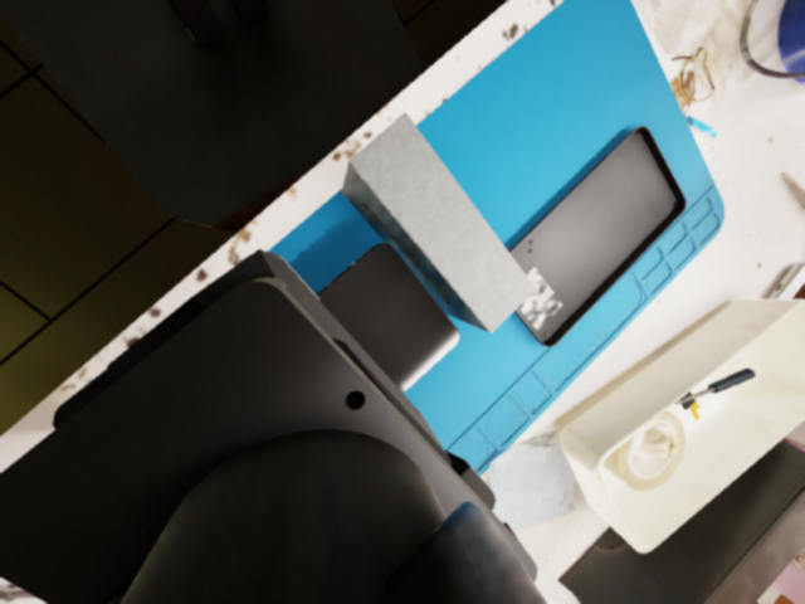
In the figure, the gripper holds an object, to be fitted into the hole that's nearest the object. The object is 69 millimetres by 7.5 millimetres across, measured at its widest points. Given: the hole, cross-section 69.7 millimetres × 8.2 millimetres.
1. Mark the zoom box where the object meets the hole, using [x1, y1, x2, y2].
[290, 160, 550, 420]
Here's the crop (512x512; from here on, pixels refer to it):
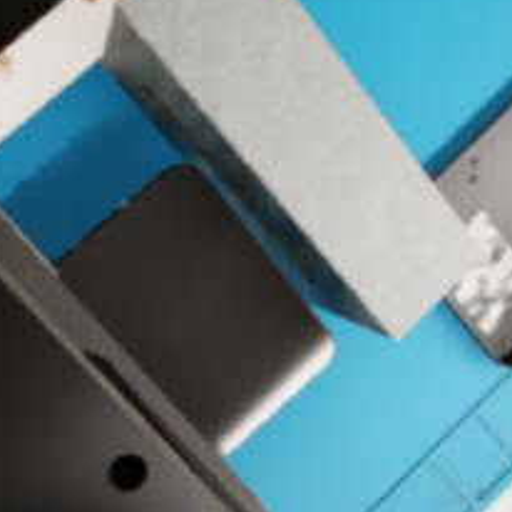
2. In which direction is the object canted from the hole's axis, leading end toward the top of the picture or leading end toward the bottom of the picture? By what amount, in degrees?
2° down
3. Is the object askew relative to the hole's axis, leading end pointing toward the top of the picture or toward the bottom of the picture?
Down
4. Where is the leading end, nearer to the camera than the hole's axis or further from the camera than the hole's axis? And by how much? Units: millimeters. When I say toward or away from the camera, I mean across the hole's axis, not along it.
Unclear from this view: probably between 2.0 mm nearer and 11.0 mm further. A closer look or another angle would help.
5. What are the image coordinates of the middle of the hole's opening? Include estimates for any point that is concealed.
(233, 190)
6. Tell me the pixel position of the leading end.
(266, 255)
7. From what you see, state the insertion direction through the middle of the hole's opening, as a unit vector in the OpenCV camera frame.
[0.72, -0.68, 0.09]
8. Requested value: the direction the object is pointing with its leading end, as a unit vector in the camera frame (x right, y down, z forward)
[0.75, -0.65, 0.09]
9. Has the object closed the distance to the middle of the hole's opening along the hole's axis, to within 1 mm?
No
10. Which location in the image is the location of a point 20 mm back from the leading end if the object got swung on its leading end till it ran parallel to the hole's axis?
(212, 306)
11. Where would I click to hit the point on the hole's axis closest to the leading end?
(219, 203)
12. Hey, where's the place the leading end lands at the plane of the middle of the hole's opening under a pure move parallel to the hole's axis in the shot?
(280, 242)
